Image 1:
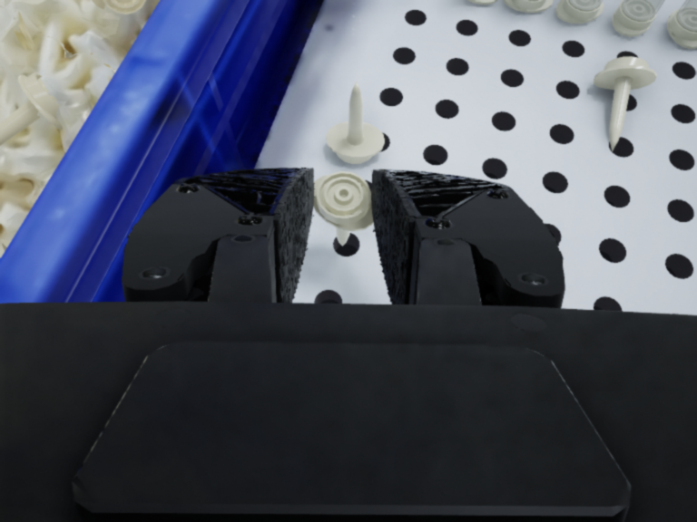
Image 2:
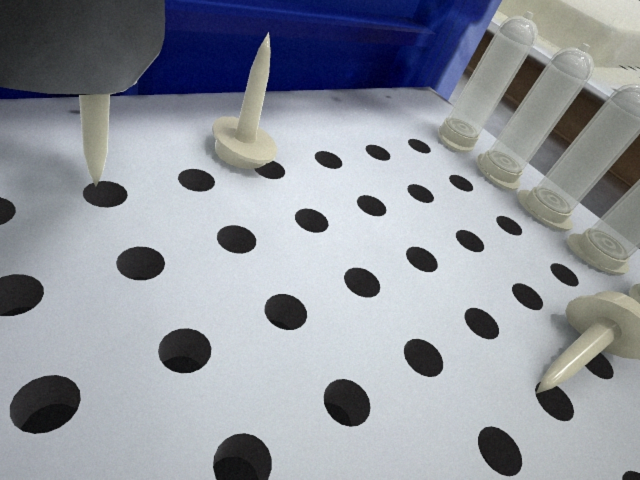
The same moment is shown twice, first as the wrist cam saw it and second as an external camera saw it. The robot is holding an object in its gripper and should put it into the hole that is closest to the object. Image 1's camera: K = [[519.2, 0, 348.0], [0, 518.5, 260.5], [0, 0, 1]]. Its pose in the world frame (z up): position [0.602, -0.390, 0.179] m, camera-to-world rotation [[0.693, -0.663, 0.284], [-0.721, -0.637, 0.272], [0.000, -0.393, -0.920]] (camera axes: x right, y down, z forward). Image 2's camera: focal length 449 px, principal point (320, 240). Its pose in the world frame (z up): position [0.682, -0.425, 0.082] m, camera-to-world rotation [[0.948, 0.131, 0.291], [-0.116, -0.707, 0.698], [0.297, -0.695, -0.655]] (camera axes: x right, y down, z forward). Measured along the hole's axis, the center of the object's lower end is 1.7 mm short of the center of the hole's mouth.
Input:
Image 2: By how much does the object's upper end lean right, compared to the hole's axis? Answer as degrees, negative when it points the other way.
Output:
1
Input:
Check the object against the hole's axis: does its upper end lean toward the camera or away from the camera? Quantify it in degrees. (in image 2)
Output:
toward, 1 deg
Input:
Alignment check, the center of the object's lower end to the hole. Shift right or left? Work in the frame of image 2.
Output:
right
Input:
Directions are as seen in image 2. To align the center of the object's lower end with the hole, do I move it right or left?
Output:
right
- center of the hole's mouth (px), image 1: (346, 244)
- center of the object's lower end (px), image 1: (342, 246)
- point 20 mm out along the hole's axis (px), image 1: (346, 219)
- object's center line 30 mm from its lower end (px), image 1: (343, 207)
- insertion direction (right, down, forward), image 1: [0.00, 0.39, 0.92]
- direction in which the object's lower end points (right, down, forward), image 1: [-0.02, 0.40, 0.92]
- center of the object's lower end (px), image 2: (96, 187)
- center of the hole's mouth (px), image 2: (105, 193)
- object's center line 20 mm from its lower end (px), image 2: (94, 117)
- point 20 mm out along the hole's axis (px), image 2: (104, 125)
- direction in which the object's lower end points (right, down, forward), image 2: [-0.32, 0.68, 0.66]
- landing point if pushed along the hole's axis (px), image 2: (96, 192)
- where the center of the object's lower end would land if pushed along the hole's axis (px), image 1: (342, 248)
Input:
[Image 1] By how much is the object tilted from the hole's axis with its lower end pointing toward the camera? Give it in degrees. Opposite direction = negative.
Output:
0
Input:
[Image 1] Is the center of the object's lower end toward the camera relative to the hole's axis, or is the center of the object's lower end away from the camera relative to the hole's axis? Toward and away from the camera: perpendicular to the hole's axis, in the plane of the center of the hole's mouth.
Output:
toward
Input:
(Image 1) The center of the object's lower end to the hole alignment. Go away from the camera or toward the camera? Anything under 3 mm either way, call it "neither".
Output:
neither
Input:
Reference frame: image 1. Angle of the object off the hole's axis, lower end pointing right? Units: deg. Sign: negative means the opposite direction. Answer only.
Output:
-1
